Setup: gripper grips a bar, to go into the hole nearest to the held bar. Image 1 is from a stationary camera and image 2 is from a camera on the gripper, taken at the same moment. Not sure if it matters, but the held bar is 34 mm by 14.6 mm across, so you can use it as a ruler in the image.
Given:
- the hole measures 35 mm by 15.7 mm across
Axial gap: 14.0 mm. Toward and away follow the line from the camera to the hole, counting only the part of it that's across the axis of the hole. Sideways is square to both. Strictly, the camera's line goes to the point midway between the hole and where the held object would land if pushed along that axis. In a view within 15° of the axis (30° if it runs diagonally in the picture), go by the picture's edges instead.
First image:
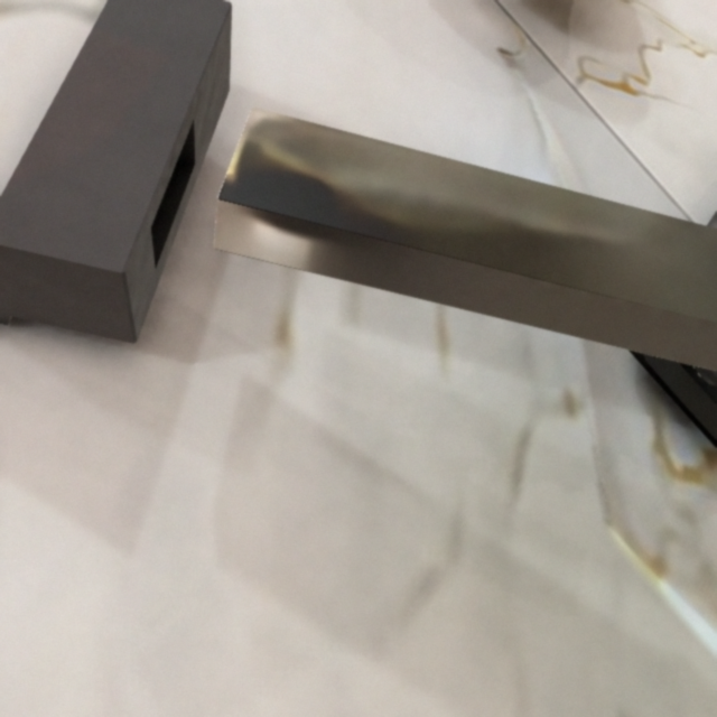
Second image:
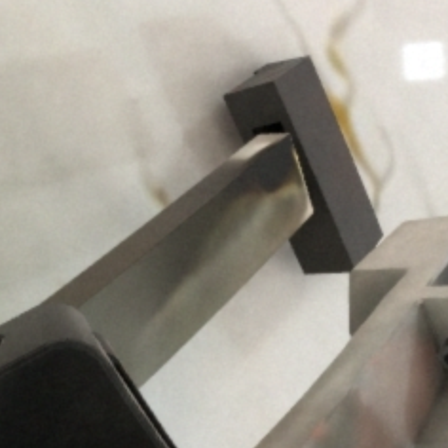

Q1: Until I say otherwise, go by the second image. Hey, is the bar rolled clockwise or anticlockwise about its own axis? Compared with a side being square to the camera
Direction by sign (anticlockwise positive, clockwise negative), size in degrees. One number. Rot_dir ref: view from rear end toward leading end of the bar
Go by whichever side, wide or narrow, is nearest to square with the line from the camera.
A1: -35
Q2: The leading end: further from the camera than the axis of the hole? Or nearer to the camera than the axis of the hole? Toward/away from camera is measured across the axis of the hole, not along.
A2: Nearer
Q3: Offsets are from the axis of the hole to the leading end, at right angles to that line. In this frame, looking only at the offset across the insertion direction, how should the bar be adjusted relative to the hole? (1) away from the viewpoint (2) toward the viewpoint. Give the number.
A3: 1
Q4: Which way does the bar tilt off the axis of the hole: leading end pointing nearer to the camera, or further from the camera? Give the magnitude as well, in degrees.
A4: Nearer, 1°
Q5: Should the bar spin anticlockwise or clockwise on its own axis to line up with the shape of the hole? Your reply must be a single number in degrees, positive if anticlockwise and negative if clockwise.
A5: +9
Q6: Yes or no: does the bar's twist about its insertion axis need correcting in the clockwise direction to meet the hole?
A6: No
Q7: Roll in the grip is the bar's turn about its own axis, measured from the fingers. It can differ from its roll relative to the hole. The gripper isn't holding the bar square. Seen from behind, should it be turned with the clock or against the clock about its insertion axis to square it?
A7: It should be turned against the clock.
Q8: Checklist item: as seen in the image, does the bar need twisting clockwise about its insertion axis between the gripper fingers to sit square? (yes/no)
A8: No
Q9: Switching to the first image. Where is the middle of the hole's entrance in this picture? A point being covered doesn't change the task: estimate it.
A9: (174, 193)
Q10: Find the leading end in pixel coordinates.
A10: (232, 175)
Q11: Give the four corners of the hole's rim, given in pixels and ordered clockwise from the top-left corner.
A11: (194, 118), (195, 163), (155, 269), (150, 227)
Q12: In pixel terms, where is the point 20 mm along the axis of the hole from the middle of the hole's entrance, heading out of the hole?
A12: (257, 212)
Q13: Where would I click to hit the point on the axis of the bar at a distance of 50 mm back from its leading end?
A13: (444, 229)
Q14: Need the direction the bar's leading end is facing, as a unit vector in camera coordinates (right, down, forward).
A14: [-0.97, -0.23, -0.09]
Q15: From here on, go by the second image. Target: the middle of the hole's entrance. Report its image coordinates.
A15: (282, 163)
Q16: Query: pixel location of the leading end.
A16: (286, 173)
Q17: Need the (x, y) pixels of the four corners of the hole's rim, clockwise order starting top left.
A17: (251, 128), (280, 121), (313, 197), (284, 201)
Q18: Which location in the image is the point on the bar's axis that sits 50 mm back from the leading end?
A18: (207, 246)
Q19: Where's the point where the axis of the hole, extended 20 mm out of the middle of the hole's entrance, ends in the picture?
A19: (256, 187)
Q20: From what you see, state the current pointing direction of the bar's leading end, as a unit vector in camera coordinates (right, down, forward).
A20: [0.58, -0.37, 0.72]
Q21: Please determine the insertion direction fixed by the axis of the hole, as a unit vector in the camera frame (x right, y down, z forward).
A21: [0.57, -0.36, 0.74]
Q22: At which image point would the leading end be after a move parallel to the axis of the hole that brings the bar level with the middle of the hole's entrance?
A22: (304, 156)
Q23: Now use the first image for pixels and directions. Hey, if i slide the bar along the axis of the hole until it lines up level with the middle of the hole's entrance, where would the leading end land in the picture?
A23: (171, 160)
